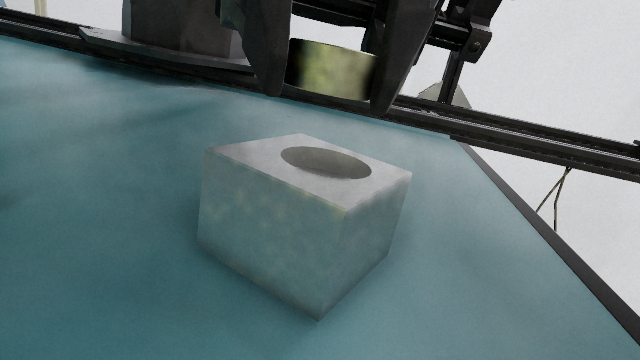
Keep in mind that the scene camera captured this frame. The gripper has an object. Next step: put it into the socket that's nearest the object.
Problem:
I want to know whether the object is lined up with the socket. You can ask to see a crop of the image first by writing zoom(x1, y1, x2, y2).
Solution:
zoom(190, 10, 410, 230)
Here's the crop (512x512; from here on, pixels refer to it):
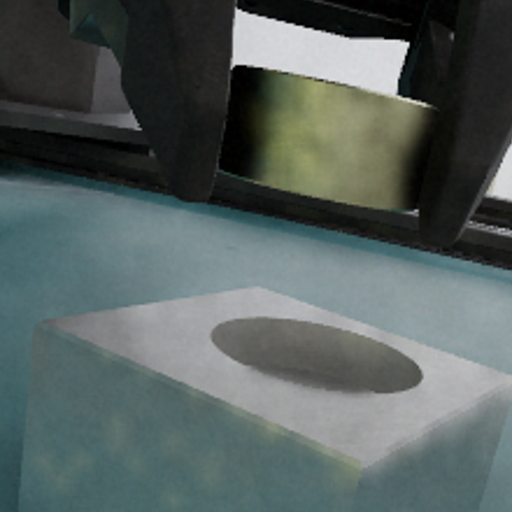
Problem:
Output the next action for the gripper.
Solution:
Swing the object's top 2 deg closer to the camera, pivoting on its leading end. Shift the object 4 mm right and 4 mm closer to the camera. Then push it straight in.
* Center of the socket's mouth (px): (317, 351)
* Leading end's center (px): (316, 189)
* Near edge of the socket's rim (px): (312, 387)
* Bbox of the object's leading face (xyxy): [215, 167, 415, 212]
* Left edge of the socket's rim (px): (211, 330)
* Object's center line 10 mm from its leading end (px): (333, 104)
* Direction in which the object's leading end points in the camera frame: [-0.20, 0.93, 0.30]
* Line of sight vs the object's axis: 86 deg
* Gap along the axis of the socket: 19 mm
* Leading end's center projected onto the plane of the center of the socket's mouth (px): (286, 337)
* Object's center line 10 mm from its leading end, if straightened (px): (332, 104)
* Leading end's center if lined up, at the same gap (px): (349, 199)
